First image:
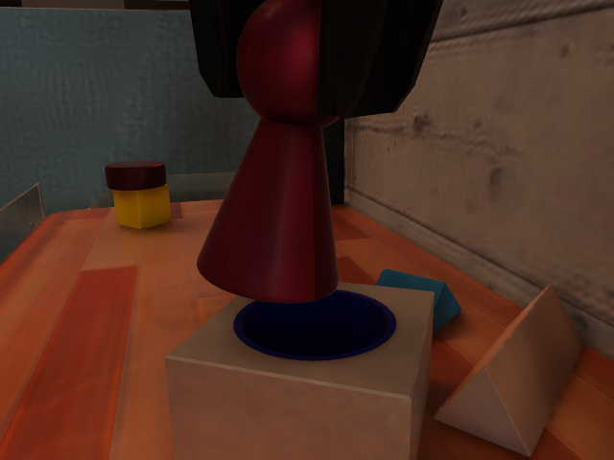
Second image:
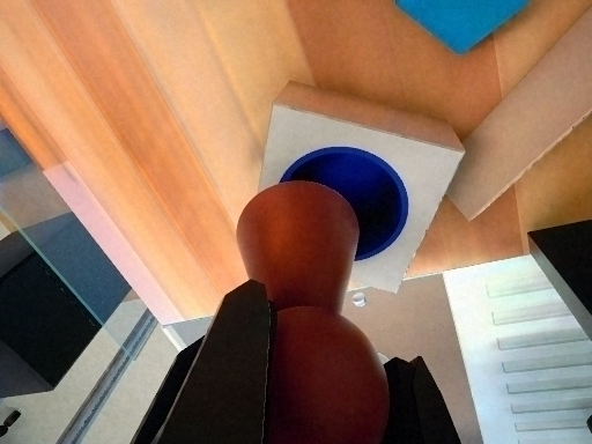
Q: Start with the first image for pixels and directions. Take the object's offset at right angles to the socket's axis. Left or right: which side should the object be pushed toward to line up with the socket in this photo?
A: right

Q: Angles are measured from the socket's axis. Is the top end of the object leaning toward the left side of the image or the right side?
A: Right side
